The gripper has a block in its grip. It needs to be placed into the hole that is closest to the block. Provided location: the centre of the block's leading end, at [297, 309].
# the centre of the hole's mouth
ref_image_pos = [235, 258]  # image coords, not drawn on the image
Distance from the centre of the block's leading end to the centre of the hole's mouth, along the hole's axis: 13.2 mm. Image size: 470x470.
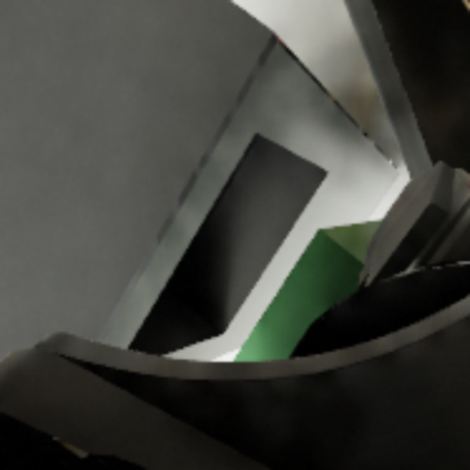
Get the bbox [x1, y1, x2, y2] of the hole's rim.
[112, 132, 329, 373]
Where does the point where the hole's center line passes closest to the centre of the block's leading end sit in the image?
[296, 304]
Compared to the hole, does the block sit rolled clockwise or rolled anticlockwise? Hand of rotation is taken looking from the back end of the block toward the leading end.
Anticlockwise
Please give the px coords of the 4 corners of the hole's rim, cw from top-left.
[256, 132], [329, 171], [223, 334], [112, 373]
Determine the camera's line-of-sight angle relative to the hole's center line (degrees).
72°
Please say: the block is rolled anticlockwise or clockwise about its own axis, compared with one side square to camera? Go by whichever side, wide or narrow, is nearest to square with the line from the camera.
Anticlockwise
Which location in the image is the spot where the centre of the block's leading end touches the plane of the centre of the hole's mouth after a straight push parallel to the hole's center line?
[239, 264]
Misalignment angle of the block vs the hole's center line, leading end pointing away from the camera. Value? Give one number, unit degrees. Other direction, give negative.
1
